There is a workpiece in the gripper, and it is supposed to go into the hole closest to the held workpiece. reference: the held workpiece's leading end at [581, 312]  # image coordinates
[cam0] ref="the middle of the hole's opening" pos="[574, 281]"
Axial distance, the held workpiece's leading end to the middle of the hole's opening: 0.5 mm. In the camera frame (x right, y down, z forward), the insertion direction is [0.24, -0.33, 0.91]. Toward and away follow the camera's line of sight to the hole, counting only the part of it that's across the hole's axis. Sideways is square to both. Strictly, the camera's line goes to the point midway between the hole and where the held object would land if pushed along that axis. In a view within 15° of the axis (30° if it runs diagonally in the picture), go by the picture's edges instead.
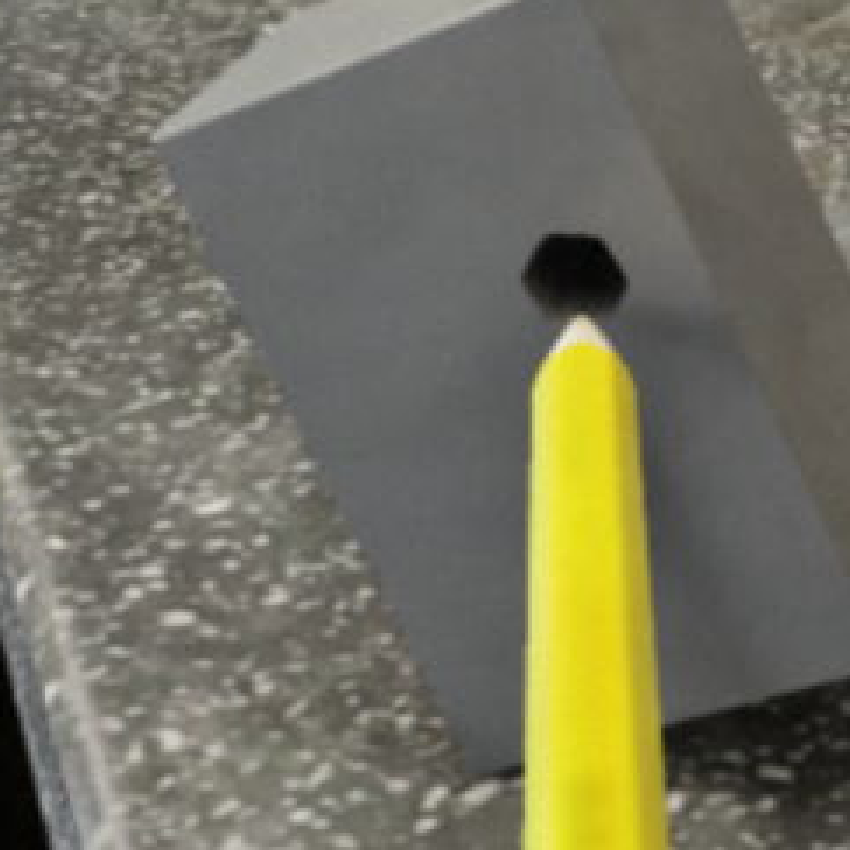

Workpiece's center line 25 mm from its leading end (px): [585, 455]
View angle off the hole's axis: 28°
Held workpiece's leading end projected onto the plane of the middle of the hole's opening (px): [583, 309]

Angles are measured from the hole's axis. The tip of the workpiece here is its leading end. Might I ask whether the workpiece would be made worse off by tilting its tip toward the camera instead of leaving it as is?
No

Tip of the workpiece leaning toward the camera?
No

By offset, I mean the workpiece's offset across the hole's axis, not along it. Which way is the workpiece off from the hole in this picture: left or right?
right

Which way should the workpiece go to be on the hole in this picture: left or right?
left

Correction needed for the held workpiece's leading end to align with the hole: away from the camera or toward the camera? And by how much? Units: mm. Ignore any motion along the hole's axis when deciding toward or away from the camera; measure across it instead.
2 mm toward

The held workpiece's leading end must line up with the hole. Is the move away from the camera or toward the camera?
Toward
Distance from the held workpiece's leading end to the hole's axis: 3 mm
